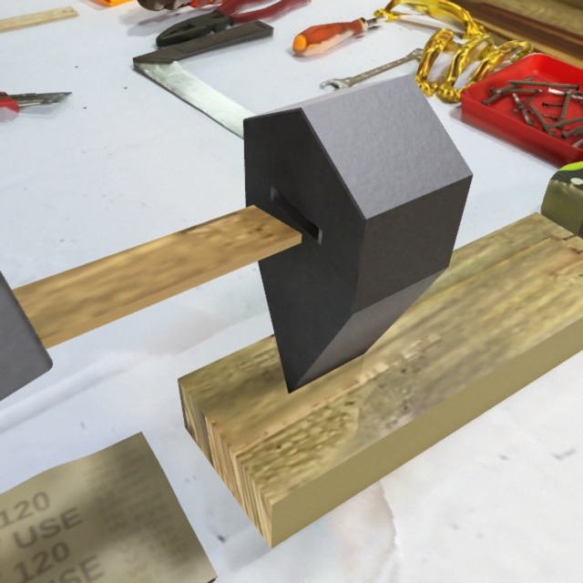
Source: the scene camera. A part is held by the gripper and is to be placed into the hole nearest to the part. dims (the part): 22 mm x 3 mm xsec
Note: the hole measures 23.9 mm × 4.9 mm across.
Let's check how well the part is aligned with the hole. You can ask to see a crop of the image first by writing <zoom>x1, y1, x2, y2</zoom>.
<zoom>80, 10, 420, 350</zoom>
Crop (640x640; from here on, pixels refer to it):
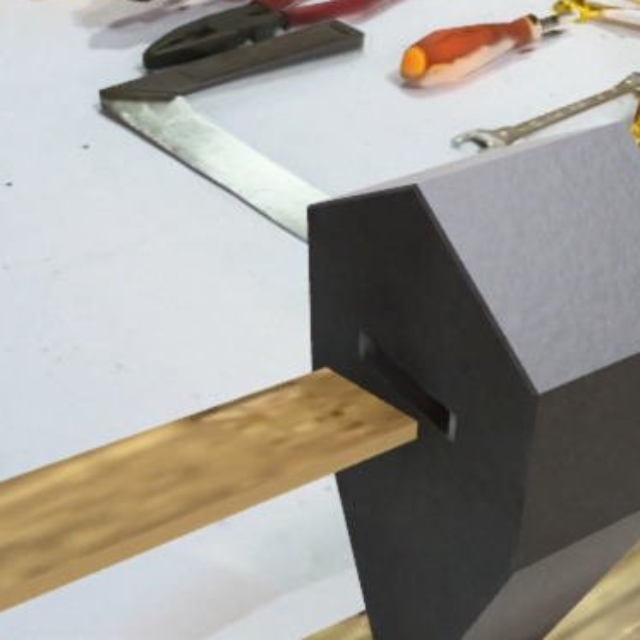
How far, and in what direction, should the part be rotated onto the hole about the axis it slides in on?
6 degrees clockwise
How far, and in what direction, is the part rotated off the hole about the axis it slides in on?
6 degrees counterclockwise
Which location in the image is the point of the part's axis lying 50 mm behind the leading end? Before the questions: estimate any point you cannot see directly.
[90, 508]
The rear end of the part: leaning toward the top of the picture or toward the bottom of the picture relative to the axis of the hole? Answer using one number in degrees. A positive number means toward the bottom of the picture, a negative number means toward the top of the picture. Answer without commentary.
0
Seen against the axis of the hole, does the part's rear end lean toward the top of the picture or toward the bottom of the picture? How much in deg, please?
0°
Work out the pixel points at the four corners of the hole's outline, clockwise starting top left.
[364, 335], [450, 412], [448, 436], [364, 359]
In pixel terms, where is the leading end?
[370, 401]
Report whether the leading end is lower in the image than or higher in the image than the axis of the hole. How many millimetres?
0 mm
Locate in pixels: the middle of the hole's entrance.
[405, 384]
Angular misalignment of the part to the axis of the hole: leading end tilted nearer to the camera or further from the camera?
further
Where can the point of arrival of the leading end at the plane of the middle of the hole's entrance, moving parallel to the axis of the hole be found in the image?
[401, 389]
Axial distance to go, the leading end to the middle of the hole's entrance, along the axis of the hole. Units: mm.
6 mm
